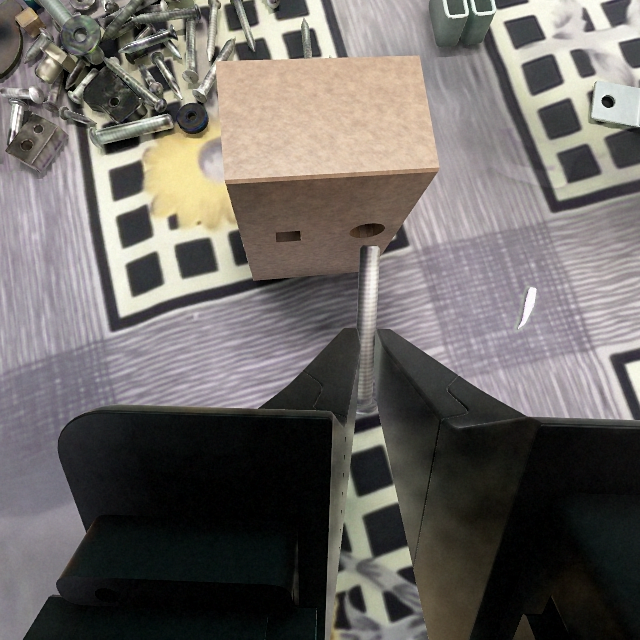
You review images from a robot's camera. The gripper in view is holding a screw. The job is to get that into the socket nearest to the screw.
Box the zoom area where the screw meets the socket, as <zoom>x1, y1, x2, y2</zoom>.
<zoom>280, 170, 470, 360</zoom>
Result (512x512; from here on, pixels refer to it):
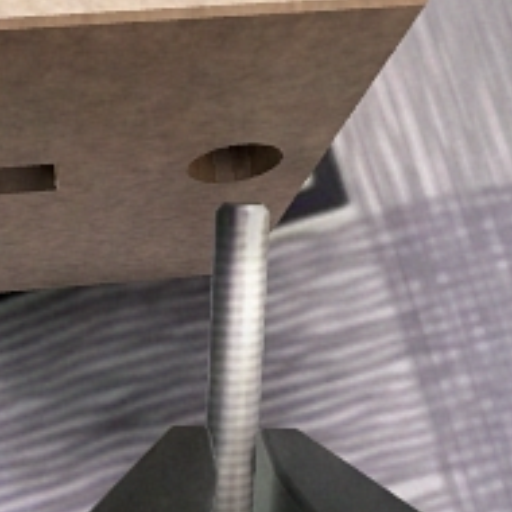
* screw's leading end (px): [242, 203]
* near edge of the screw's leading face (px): [240, 205]
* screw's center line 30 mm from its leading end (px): [228, 488]
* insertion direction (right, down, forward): [-0.11, -0.98, 0.17]
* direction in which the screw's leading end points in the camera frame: [0.02, -0.97, -0.24]
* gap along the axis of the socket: 4 mm
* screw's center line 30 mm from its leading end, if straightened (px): [284, 502]
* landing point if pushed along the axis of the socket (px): [237, 164]
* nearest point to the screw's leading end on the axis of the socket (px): [240, 203]
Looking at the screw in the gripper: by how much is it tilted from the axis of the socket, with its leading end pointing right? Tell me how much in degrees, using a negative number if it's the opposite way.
11
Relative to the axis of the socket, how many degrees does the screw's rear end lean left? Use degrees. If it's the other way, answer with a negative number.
11
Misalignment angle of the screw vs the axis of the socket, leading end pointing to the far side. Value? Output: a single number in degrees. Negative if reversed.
-23
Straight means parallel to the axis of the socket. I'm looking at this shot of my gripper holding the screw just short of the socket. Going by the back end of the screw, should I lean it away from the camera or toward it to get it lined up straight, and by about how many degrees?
Toward the camera, 23°
